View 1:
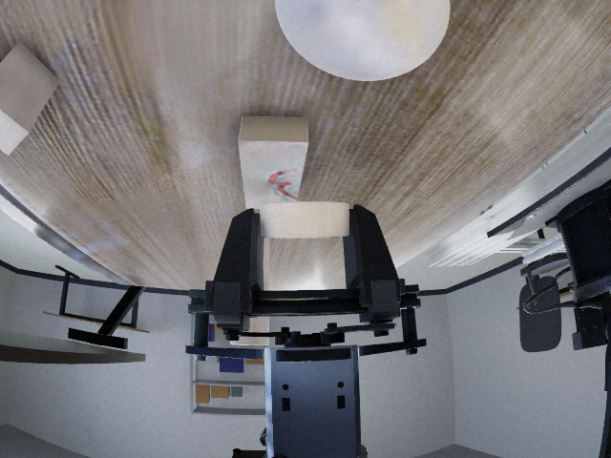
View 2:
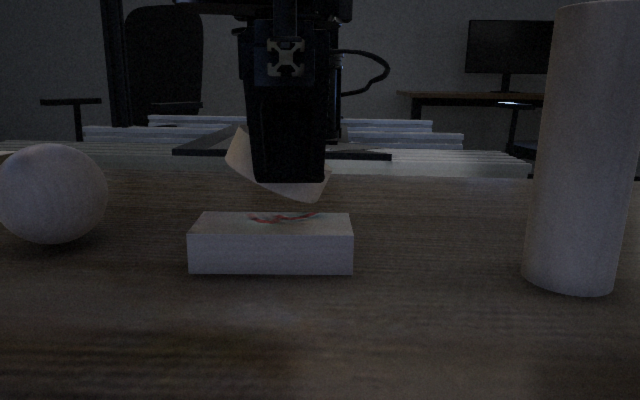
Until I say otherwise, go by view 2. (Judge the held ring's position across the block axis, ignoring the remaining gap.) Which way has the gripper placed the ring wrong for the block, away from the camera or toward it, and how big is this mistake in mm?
Away from the camera, 15.7 mm.
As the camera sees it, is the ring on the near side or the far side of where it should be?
the far side
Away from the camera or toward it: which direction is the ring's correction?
Toward the camera.
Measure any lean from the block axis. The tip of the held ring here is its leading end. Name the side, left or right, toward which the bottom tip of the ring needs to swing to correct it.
right
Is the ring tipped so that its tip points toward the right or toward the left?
Its tip points toward the left.
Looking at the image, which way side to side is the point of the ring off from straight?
Left
